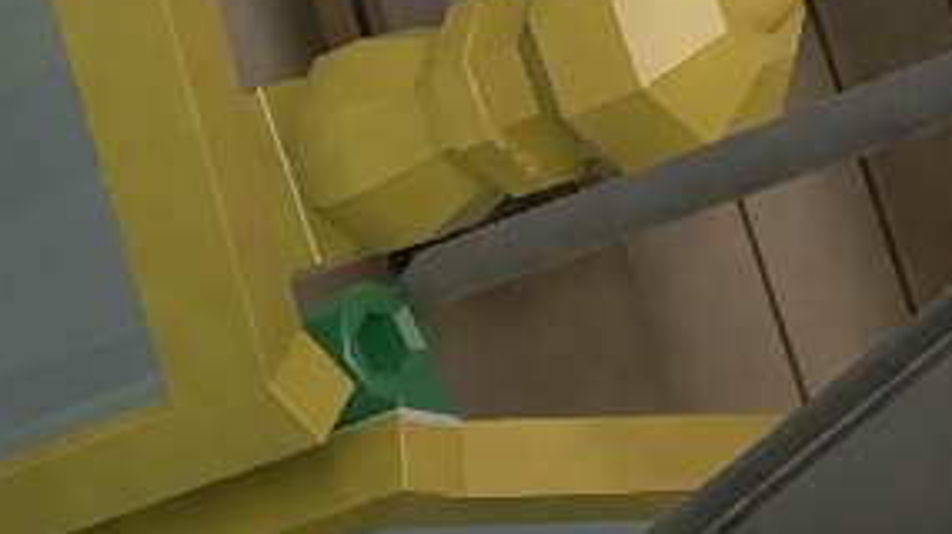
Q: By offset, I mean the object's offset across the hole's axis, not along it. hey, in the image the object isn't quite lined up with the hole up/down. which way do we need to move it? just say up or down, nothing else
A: down

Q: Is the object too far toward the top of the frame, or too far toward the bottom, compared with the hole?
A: Too far toward the top

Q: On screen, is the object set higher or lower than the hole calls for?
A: higher

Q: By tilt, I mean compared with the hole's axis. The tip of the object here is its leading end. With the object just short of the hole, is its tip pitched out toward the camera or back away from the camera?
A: Back away from the camera

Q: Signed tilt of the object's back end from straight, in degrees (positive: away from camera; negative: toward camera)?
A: -16°

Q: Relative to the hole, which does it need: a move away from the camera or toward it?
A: toward
